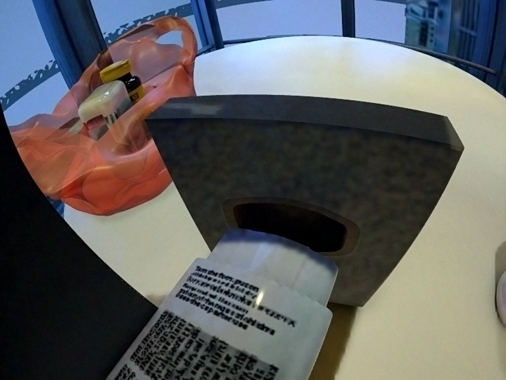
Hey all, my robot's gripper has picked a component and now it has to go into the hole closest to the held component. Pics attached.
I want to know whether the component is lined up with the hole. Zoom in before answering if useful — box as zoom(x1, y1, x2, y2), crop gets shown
zoom(210, 100, 490, 380)
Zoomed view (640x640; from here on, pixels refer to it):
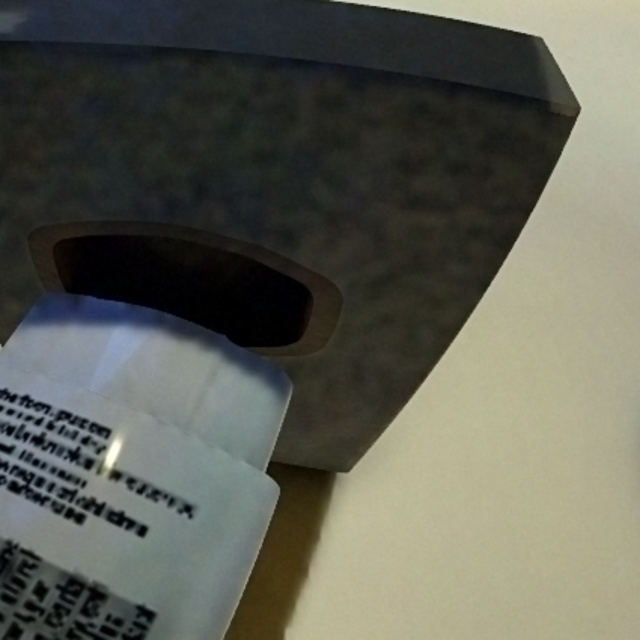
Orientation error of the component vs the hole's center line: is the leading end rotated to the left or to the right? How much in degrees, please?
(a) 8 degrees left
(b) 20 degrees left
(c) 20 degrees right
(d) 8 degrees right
d
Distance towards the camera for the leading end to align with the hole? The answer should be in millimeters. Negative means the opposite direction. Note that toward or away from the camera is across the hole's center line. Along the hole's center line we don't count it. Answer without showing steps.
-0.3
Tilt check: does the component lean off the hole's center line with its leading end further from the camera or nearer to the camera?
Further
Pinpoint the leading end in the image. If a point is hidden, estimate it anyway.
(157, 362)
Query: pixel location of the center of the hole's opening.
(178, 296)
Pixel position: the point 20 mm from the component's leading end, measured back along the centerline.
(96, 479)
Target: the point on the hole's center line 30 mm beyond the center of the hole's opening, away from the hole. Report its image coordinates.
(119, 473)
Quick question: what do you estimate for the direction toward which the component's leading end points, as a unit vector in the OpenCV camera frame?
[0.45, -0.61, 0.66]
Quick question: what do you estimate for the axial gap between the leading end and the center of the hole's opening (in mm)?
12.4
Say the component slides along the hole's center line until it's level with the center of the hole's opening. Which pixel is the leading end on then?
(179, 295)
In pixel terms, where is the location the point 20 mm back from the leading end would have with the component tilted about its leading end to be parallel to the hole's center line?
(114, 489)
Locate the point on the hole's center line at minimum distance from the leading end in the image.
(157, 363)
